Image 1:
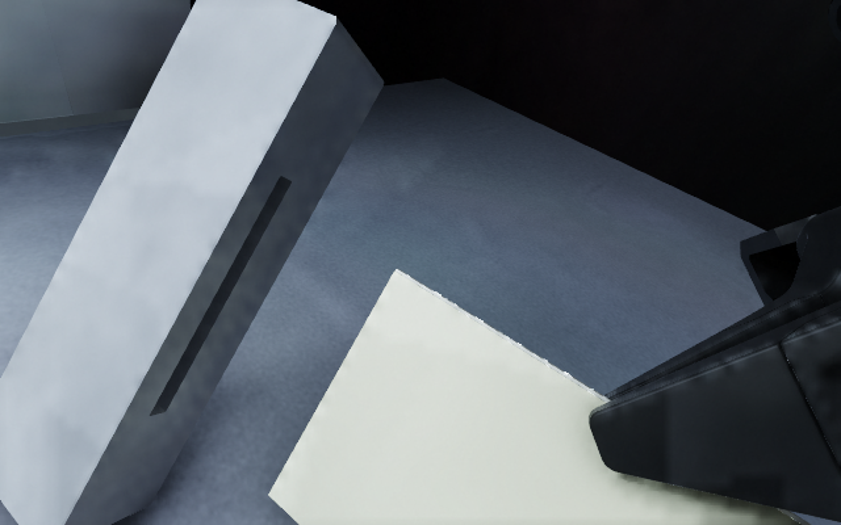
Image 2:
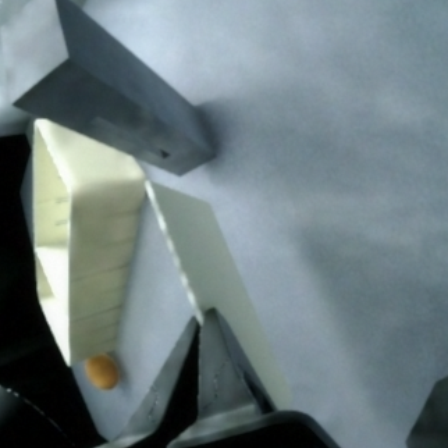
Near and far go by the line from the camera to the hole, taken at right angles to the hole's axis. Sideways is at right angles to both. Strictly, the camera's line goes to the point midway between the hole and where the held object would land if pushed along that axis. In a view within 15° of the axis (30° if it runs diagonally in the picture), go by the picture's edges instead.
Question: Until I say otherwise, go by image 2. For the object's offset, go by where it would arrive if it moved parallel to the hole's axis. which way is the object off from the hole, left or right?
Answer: right
